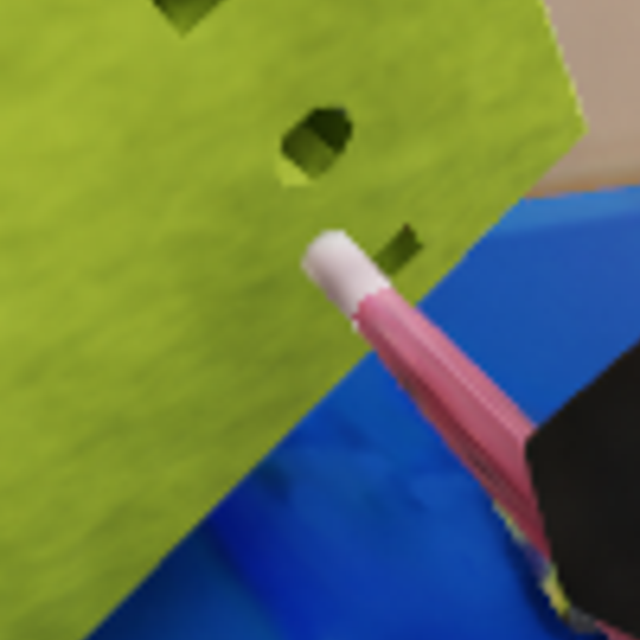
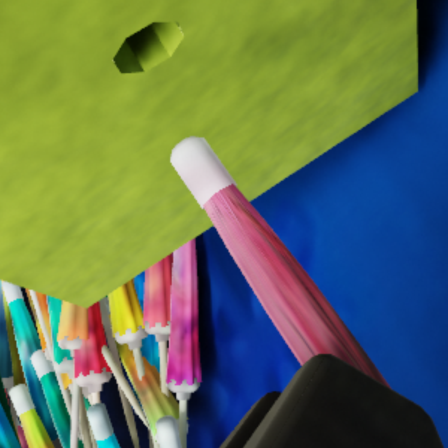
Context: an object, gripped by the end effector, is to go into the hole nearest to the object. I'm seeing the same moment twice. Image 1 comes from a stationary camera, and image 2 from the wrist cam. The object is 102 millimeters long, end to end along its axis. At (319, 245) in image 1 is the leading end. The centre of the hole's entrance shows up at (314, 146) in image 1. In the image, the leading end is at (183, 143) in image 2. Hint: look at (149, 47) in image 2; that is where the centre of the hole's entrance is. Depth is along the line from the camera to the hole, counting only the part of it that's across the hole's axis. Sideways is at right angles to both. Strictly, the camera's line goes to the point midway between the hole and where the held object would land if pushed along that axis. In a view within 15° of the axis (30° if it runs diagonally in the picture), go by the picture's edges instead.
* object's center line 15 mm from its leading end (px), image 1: (420, 358)
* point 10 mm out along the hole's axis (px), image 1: (382, 205)
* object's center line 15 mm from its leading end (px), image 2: (251, 241)
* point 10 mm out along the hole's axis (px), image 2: (187, 110)
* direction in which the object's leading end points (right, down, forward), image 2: [-0.57, -0.75, 0.35]
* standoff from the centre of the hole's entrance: 10.2 mm
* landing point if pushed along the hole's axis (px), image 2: (146, 82)
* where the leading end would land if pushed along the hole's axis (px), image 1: (249, 182)

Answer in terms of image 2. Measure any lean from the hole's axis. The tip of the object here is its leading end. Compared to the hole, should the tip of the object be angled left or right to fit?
Right.

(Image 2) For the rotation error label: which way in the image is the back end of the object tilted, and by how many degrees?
Right, 3°

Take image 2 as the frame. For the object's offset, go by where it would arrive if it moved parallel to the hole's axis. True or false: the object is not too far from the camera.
False

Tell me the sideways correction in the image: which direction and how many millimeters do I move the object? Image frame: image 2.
Right, 2.6 mm

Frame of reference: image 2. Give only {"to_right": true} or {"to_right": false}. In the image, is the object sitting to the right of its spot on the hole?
{"to_right": false}

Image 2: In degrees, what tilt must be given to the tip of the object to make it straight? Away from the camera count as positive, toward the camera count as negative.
+5°

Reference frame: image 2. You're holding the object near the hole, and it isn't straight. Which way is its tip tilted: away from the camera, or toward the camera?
toward

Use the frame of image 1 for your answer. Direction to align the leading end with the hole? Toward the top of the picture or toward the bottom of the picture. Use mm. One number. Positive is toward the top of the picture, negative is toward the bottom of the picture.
+6.7

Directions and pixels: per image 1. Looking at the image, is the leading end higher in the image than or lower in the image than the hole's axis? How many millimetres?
lower, 6.7 mm

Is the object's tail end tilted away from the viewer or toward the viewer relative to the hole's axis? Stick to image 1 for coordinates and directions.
away
